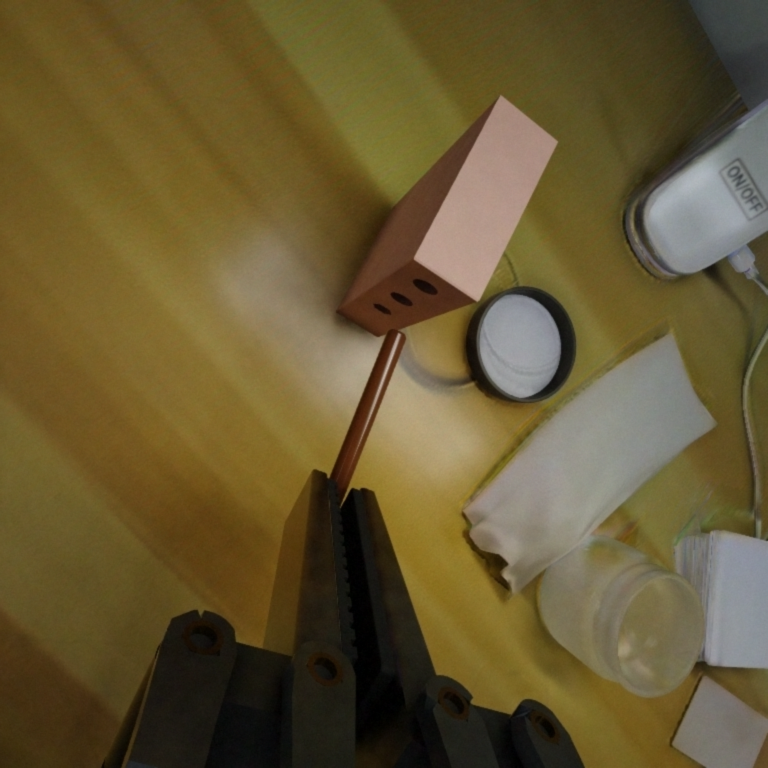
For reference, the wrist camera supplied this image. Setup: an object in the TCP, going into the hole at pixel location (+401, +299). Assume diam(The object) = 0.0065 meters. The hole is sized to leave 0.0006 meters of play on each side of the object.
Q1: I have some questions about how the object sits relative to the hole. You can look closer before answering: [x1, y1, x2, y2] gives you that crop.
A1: [310, 270, 440, 400]
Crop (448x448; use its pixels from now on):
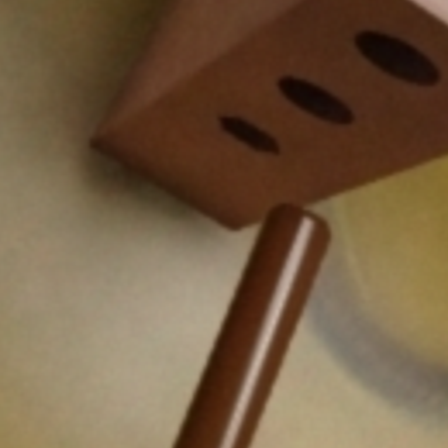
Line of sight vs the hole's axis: 71 deg
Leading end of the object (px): [302, 215]
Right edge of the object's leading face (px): [335, 229]
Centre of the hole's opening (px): [315, 101]
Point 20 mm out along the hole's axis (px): [213, 294]
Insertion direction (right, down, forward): [0.45, -0.88, 0.17]
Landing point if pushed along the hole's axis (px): [343, 138]
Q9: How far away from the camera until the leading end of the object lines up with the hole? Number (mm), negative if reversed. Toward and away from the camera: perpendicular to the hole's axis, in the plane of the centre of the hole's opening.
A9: -5.5
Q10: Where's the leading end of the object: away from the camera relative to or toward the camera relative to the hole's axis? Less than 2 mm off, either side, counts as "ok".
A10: Away
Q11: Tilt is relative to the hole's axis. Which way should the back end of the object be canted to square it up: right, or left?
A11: It should be canted left.
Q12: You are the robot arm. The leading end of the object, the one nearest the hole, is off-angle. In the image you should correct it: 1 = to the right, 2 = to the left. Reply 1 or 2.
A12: 1
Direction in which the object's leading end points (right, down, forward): [0.36, -0.92, 0.16]
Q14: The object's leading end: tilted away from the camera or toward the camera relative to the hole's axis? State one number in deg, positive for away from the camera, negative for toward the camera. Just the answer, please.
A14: -1
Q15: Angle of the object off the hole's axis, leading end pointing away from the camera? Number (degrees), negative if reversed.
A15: -1
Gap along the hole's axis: 8.4 mm
